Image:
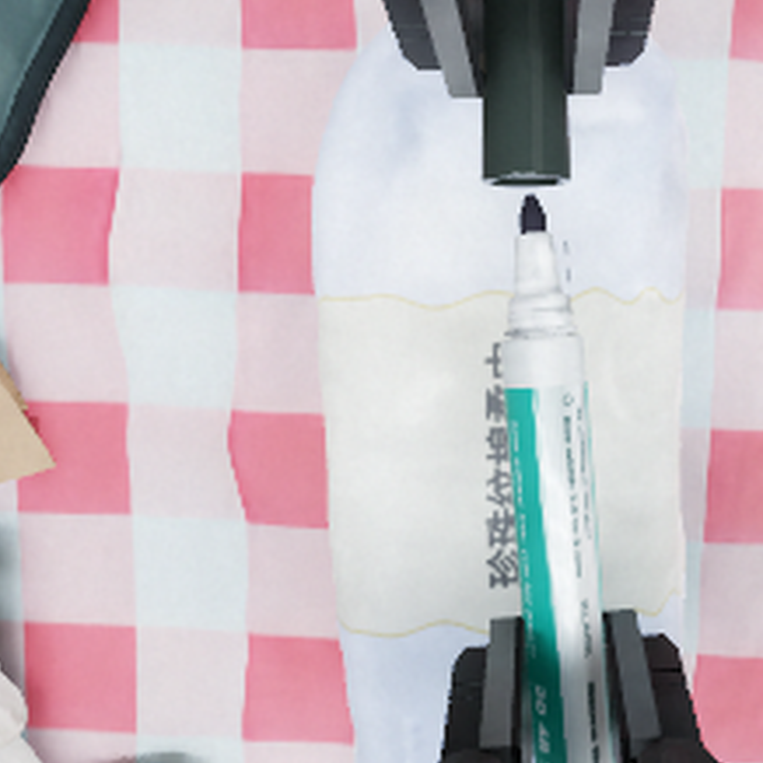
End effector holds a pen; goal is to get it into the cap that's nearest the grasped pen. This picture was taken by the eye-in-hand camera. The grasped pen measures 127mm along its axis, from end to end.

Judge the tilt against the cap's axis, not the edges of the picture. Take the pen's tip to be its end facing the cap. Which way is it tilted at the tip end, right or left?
left
